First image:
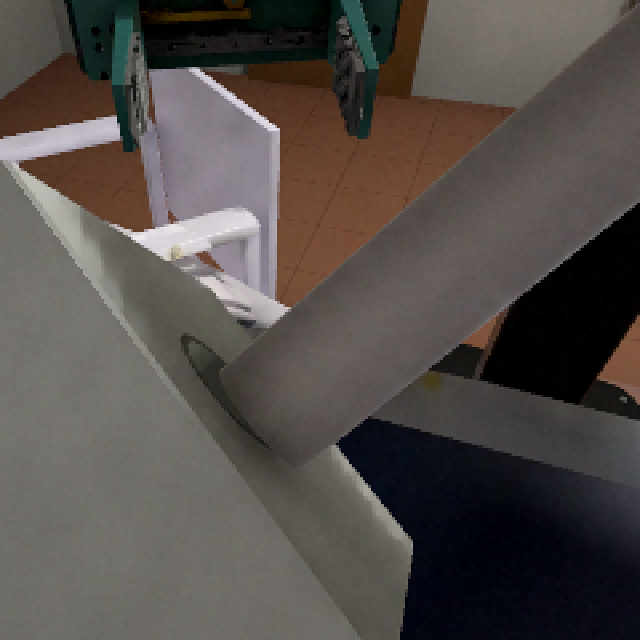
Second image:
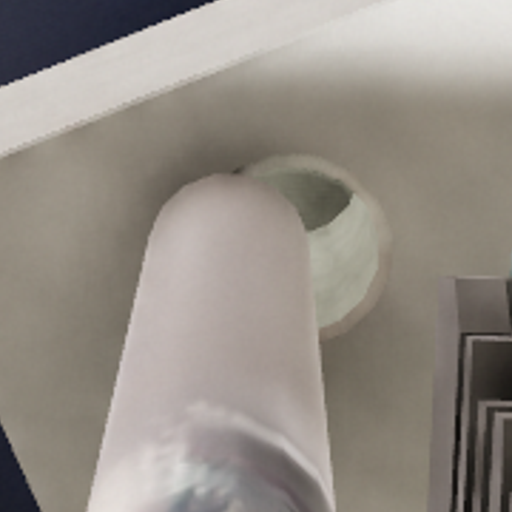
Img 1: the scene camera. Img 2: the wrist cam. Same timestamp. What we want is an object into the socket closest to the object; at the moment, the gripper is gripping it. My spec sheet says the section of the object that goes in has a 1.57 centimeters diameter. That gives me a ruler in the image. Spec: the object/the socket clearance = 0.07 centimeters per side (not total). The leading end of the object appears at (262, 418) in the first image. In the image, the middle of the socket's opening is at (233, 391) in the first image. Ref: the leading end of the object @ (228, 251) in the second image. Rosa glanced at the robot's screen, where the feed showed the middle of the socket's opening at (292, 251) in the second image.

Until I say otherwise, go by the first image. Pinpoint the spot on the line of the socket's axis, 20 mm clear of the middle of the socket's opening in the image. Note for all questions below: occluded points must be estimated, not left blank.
(353, 288)

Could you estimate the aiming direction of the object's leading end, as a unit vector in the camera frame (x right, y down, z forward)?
[-0.74, 0.63, 0.22]

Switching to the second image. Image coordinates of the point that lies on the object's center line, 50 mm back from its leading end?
(216, 442)

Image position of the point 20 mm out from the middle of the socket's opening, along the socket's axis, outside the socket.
(294, 311)

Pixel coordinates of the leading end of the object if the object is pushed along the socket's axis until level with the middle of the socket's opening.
(229, 247)

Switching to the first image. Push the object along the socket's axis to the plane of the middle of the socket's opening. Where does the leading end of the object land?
(253, 425)

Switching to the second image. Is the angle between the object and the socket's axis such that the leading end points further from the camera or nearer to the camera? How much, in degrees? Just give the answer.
0°

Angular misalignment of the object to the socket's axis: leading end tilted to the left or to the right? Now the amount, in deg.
left, 1°

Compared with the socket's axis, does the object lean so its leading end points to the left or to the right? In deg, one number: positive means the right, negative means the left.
-1

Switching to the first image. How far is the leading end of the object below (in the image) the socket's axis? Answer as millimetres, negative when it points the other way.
5.0

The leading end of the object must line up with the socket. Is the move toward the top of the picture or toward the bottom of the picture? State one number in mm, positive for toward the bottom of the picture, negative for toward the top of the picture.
-5.0
